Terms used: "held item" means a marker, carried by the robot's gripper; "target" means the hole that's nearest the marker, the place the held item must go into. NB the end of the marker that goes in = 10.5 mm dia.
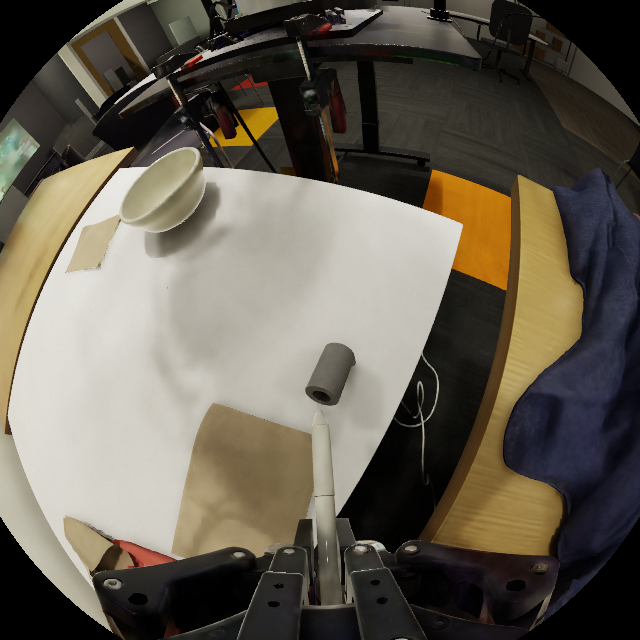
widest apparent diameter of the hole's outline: 19 px
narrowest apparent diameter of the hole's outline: 9 px
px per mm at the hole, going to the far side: 0.7
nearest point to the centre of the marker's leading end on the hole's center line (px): x=315, y=409
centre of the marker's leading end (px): x=319, y=410
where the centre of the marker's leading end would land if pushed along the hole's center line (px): x=324, y=397
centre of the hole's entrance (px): x=321, y=396
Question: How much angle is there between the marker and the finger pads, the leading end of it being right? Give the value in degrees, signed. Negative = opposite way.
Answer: -1
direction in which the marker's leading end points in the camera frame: [-0.05, -0.71, 0.71]
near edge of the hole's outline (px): x=323, y=392
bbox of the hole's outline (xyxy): [312, 390, 330, 401]
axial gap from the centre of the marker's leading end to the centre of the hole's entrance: 9.7 mm
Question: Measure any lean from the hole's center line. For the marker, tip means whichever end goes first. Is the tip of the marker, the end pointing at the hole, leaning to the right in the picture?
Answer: No
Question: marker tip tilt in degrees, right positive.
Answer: -23
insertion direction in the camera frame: [0.35, -0.66, 0.67]
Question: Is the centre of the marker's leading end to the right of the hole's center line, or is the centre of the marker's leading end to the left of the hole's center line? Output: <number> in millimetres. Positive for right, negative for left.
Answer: 2.3
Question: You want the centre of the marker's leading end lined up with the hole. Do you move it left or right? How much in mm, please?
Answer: left, 2.3 mm
